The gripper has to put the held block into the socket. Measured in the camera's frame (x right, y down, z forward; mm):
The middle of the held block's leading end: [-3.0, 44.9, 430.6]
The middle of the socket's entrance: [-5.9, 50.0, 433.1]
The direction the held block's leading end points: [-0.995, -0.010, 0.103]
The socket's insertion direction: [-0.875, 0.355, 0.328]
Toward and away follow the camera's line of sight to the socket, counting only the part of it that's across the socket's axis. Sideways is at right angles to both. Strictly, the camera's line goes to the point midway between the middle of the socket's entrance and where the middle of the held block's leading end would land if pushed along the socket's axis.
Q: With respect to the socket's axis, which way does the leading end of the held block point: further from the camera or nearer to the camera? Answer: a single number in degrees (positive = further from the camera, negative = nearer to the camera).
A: -15
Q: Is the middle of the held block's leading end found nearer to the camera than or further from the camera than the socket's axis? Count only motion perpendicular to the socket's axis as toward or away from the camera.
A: nearer
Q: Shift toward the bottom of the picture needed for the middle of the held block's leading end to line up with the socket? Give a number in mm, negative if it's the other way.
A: 3.5
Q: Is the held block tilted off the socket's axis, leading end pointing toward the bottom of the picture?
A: no
